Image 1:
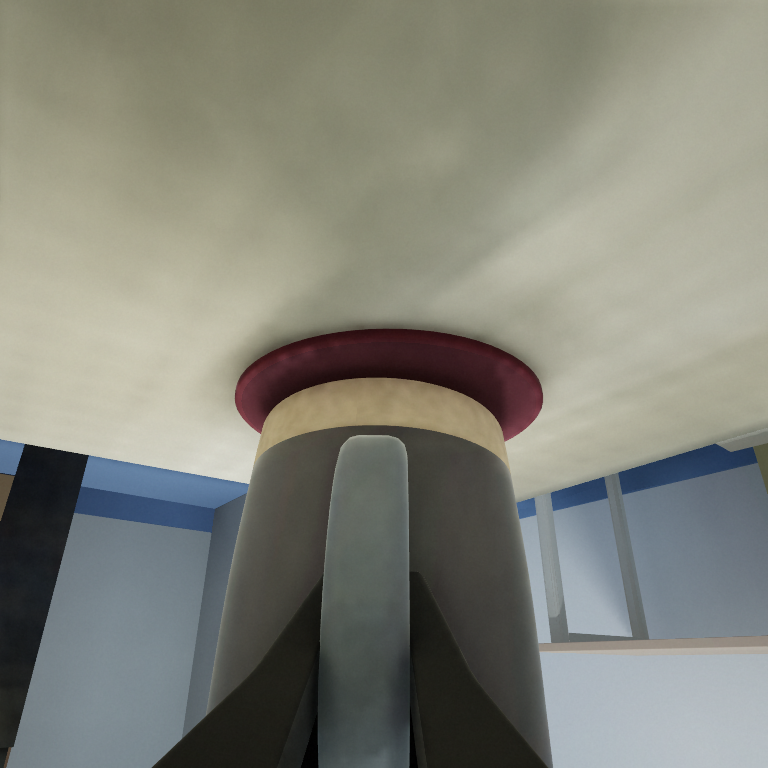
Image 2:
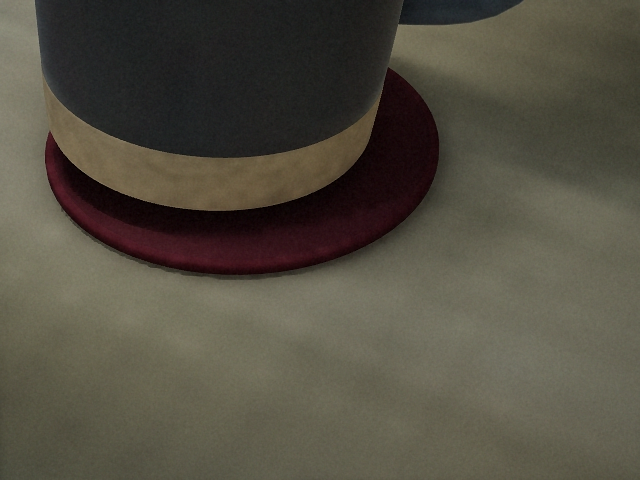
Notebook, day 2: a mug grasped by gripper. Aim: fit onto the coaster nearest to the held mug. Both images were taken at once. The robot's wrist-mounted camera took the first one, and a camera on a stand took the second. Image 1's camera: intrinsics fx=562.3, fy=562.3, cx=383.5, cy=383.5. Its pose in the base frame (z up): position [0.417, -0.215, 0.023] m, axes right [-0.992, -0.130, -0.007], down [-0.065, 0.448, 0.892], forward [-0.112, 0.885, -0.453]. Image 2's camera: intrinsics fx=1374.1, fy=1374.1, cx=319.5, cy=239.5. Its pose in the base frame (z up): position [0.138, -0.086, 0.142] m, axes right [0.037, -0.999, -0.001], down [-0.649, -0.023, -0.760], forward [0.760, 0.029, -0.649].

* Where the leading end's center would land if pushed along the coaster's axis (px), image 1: (383, 424)
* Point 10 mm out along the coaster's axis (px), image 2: (242, 99)
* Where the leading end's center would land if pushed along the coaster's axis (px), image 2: (212, 132)
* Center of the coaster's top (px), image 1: (388, 415)

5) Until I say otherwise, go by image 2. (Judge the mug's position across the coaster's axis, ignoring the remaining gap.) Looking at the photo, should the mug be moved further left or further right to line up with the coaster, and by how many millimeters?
Further right, 7.2 mm

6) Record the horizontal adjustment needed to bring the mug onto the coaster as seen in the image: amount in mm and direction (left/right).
7.2 mm right

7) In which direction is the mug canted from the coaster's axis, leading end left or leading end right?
Left

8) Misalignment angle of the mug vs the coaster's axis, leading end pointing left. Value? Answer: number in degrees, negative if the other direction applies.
+5

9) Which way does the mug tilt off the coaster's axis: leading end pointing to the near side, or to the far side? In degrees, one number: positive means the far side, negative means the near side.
-1

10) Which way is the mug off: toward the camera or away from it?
Away from the camera, 1.6 mm.

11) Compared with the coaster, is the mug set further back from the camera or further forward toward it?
Further back
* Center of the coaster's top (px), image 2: (244, 135)
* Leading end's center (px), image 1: (383, 440)
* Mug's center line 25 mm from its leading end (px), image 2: (216, 19)
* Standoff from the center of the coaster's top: 5.4 mm
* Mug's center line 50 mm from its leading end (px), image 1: (379, 610)
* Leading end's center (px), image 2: (211, 113)

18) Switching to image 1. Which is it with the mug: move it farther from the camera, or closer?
Move it closer to the camera, 7.2 mm.

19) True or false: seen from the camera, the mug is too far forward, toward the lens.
False
